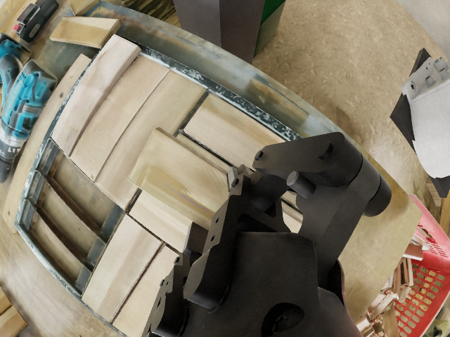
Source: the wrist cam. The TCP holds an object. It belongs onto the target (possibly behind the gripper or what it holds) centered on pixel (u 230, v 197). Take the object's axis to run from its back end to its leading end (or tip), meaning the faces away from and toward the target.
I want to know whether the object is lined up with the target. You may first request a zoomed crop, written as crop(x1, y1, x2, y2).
crop(80, 77, 340, 337)
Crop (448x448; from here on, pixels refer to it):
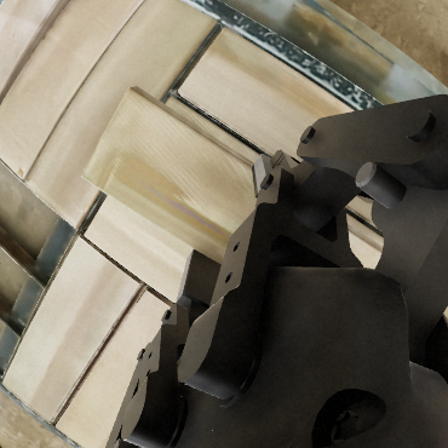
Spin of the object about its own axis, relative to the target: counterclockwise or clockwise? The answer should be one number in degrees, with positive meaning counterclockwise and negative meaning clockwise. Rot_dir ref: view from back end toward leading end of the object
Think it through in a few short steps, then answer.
Across its leading end, its midline runs from (112, 129) to (367, 286)
Matched to the target, that would run from (111, 129) to (368, 286)
So it's rolled about 0°
=> 0
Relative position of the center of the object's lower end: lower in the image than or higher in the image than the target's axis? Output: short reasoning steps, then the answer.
Leading end at (251, 218), target at (258, 207)
Gap along the axis ≈ 27.2 mm
Pushed straight on, it lands at (251, 212)
Its miss has a component of 5.0 px toward the bottom of the picture
Scale that way ≈ 1.9 px/mm
Offset = 5.0 / 1.9 = 2.6 mm
=> lower
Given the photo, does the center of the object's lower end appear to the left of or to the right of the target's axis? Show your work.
Leading end at (251, 218), target at (258, 207)
Gap along the axis ≈ 27.2 mm
Pushed straight on, it lands at (251, 212)
Its miss has a component of 6.8 px left
Scale that way ≈ 1.91 px/mm
Offset = 6.8 / 1.91 = 3.6 mm
=> left
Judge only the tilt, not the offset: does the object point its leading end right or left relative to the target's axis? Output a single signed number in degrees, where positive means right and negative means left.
-2
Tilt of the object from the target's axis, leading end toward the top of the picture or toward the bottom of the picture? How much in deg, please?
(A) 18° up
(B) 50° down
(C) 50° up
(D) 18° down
A
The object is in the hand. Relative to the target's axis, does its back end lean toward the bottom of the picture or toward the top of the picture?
down
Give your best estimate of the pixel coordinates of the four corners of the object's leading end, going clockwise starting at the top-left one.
(137, 85), (395, 254), (340, 315), (90, 169)
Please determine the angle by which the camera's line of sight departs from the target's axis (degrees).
5°
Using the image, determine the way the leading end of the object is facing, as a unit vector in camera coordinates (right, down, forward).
[-0.02, -0.25, 0.97]
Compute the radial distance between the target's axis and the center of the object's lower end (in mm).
4.4 mm
